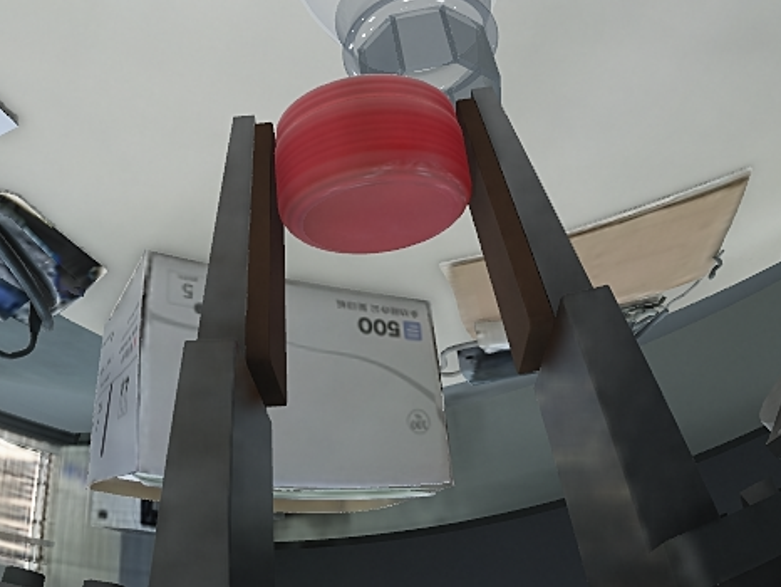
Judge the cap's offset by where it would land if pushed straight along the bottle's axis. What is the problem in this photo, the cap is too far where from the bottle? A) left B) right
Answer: A
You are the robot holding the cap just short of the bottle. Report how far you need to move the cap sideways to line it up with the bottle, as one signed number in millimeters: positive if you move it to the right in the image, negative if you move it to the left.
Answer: +13.0 mm
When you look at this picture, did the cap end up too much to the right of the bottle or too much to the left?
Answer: left
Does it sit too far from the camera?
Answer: No.
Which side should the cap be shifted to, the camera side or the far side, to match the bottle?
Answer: The far side, 3.8 mm.
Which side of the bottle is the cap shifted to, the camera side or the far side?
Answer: The camera side, 3.8 mm.
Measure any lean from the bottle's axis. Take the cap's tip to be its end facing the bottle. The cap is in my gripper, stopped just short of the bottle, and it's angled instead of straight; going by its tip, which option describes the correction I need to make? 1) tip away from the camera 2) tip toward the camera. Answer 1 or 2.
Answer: 1
